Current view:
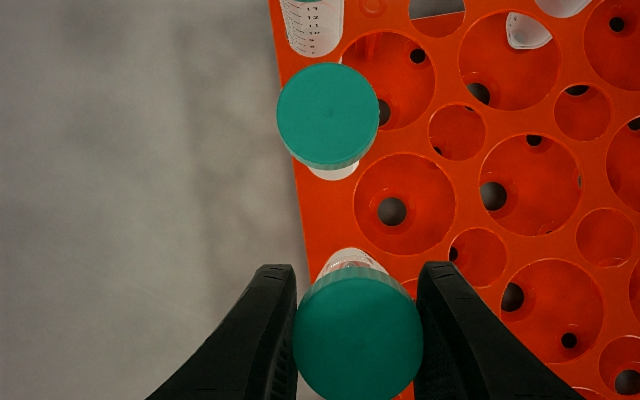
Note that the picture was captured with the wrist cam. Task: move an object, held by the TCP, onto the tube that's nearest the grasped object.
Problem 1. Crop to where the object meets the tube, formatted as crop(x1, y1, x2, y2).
crop(250, 150, 500, 400)
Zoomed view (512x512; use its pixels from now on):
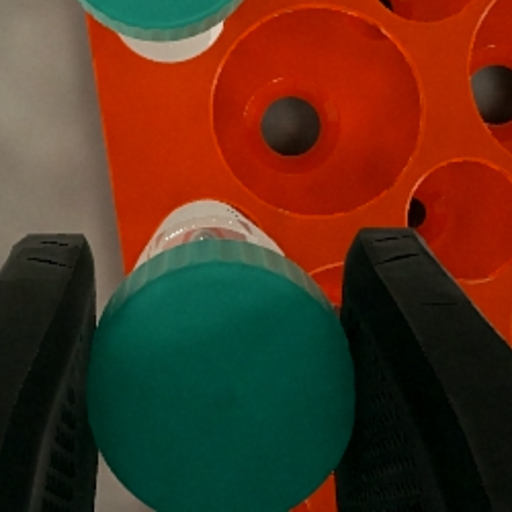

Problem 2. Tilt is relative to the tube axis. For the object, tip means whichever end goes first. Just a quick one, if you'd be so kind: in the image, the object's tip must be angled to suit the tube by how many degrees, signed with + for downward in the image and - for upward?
+7°

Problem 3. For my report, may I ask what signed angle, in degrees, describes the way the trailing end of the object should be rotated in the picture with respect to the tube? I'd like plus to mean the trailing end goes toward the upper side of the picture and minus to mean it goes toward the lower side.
+7°

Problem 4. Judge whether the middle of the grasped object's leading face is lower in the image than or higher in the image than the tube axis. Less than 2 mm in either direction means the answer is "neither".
lower

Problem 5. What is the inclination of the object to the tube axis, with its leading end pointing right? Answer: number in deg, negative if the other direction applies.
0

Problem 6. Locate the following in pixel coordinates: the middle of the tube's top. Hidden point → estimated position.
(212, 301)

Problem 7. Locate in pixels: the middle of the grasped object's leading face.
(218, 364)

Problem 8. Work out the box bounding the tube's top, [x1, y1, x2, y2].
[127, 215, 298, 387]

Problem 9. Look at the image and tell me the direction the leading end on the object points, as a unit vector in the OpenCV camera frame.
[0.03, -0.06, 1.00]

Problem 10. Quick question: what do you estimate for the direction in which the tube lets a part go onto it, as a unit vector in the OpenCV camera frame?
[0.03, 0.06, 1.00]

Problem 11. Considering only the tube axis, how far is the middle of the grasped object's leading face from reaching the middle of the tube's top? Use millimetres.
Unclear from nearly end-on: roughly 17 to 32 mm. A look from the side would help.

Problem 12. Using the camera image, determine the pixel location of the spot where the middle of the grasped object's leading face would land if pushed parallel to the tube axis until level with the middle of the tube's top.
(214, 339)

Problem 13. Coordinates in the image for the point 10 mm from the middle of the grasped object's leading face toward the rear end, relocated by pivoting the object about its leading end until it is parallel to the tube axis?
(221, 380)
